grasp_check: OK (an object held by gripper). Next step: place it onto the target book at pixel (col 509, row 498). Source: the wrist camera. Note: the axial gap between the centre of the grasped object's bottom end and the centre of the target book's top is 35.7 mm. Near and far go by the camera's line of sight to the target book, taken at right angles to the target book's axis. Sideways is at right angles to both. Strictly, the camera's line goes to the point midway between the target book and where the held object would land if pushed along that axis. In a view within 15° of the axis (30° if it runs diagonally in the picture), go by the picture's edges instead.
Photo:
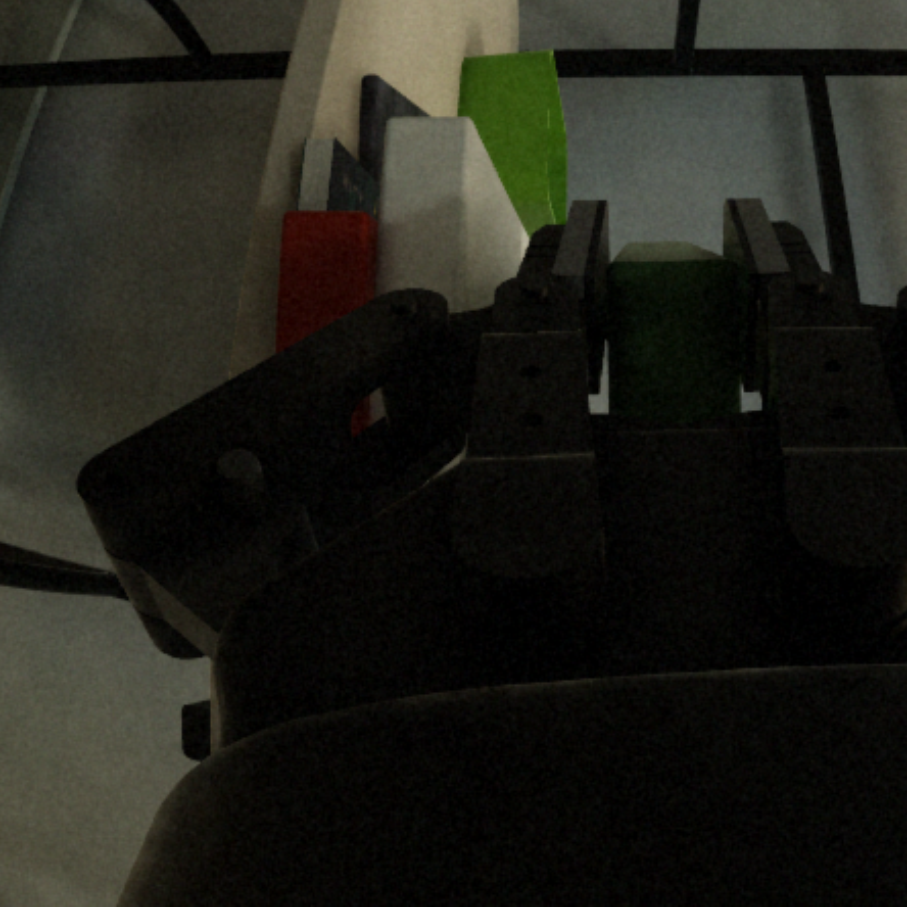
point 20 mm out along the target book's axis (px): [572, 499]
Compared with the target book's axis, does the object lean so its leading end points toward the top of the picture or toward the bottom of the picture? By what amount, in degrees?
0.9° up
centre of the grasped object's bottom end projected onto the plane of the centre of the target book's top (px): [494, 570]
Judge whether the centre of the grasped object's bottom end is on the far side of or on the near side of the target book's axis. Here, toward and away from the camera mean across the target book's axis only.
near side
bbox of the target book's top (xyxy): [473, 114, 542, 893]
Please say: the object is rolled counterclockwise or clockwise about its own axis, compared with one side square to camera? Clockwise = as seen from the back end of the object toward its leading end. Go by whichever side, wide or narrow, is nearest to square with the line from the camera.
counterclockwise
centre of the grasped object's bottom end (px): [625, 571]
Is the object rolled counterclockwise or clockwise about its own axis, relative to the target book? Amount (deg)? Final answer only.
14.1° counterclockwise
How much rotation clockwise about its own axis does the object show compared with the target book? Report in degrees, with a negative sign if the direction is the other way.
-14.1
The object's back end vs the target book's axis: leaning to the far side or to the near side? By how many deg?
1.5° to the near side
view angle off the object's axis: 88.4°
